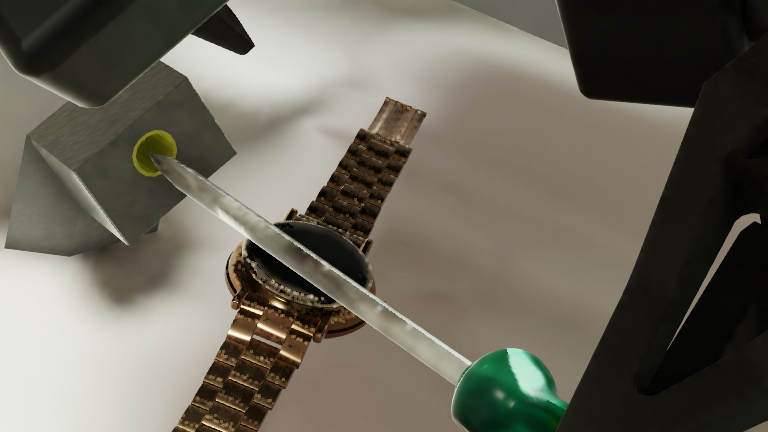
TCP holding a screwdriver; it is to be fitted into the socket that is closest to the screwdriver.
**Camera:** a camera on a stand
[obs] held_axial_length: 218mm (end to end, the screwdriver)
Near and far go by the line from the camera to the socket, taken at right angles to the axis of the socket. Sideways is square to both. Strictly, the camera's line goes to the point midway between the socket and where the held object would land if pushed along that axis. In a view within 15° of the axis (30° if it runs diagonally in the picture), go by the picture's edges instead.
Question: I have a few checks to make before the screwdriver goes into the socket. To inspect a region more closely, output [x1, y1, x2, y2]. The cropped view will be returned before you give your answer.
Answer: [100, 80, 220, 200]
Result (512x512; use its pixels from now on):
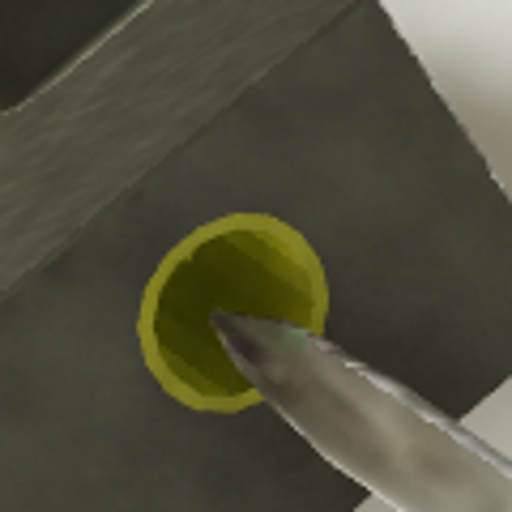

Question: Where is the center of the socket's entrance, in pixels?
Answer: [234, 313]

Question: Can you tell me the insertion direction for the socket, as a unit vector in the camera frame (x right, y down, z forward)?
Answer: [-0.54, -0.34, 0.77]

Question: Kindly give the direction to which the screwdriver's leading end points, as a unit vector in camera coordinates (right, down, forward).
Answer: [-0.60, -0.38, 0.70]

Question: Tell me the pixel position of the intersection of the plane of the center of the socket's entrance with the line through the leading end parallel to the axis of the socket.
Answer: [198, 305]

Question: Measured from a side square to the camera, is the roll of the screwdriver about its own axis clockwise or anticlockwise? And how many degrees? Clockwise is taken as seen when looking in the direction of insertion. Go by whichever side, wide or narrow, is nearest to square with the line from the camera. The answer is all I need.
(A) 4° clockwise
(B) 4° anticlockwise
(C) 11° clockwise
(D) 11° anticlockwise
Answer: C

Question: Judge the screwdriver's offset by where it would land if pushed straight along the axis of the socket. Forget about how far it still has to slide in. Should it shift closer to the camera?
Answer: No

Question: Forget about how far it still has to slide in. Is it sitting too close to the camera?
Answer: Yes

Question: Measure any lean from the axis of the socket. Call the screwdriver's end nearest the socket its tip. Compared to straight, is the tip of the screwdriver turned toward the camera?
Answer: Yes

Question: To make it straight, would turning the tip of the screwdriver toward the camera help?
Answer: No
